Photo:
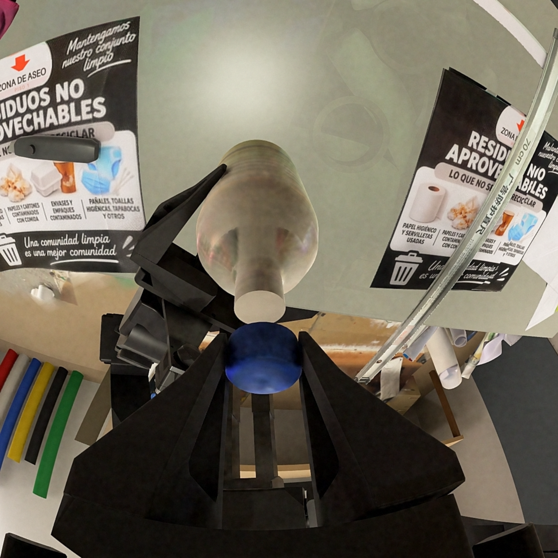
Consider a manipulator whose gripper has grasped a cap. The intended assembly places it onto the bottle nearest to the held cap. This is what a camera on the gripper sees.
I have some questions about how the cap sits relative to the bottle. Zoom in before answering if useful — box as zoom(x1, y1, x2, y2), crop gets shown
zoom(170, 260, 320, 410)
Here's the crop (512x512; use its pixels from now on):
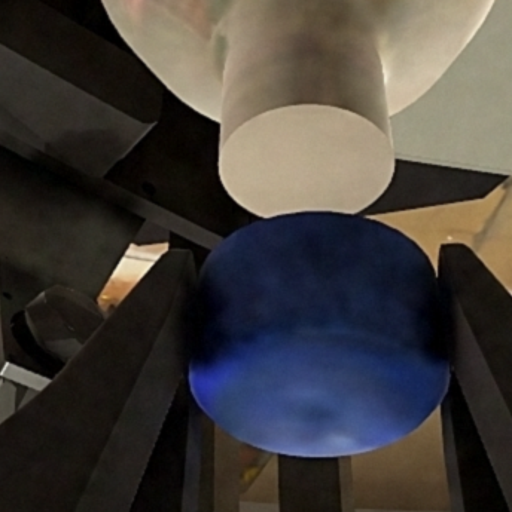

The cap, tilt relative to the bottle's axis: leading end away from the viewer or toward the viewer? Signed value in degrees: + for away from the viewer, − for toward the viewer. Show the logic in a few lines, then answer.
If it were straight, the cap would be seen about 55° from end-on
It's seen about 50° from end-on
Its back end leans 55 - 50 = 5° toward the viewer, so its leading end points away from the viewer
So: 5

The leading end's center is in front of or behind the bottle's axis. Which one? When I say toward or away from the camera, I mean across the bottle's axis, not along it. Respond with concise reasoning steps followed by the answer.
Leading end at [317, 294], bottle at [306, 168]
Gap along the axis ≈ 23.1 mm
Pushed straight on, it lands at [311, 153]
Its miss has a component of 14.9 px toward the viewer
Scale that way ≈ 5.04 px/mm
Offset = 14.9 / 5.04 = 3.0 mm
So: in front

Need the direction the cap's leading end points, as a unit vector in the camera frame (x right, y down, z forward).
[-0.05, -0.59, 0.81]

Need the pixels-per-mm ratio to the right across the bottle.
7.3

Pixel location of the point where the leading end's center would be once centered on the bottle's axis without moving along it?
[312, 308]

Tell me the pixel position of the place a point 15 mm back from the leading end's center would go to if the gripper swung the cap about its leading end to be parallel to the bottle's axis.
[323, 405]
